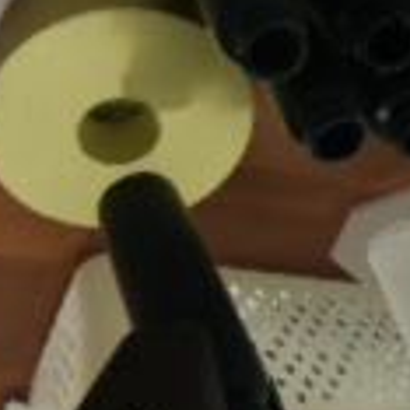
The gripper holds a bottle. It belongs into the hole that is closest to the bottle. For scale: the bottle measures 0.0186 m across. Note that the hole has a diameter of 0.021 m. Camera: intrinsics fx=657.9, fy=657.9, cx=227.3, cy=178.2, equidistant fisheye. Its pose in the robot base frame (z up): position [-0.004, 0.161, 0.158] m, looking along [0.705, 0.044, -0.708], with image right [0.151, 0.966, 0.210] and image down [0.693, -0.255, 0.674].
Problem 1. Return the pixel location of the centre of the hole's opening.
(118, 133)
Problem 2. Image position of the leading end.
(138, 206)
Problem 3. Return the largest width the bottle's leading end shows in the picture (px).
86
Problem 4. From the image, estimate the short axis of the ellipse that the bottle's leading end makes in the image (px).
68
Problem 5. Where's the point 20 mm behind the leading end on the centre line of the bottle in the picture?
(161, 265)
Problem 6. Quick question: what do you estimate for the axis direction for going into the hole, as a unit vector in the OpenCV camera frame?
[-0.21, -0.67, 0.71]
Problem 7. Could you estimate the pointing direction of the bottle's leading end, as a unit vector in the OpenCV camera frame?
[-0.33, -0.54, 0.77]
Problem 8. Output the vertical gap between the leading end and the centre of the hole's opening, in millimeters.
26.7
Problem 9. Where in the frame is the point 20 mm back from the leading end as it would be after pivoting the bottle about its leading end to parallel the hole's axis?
(150, 278)
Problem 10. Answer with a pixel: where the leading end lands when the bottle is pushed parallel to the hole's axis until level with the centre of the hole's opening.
(126, 130)
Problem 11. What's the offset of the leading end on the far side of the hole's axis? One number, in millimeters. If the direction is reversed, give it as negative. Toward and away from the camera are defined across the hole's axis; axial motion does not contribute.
-0.5
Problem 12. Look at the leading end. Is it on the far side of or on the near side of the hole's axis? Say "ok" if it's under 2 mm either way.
ok
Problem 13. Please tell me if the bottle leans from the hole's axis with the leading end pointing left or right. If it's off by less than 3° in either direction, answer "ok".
Left
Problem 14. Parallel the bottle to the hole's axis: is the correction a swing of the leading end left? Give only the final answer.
No
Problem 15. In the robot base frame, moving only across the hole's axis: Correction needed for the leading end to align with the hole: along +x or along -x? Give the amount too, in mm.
0.3 mm +x
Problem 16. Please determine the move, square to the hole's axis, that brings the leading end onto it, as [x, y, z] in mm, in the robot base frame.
[0.3, -2.0, 0.0]
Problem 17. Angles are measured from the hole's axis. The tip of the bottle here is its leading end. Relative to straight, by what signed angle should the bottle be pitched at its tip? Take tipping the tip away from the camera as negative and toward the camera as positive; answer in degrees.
+8°
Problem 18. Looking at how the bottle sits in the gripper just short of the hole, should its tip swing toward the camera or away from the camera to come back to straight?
Its tip should swing 8° toward the camera.
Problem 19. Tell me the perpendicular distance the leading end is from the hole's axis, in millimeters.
2.0
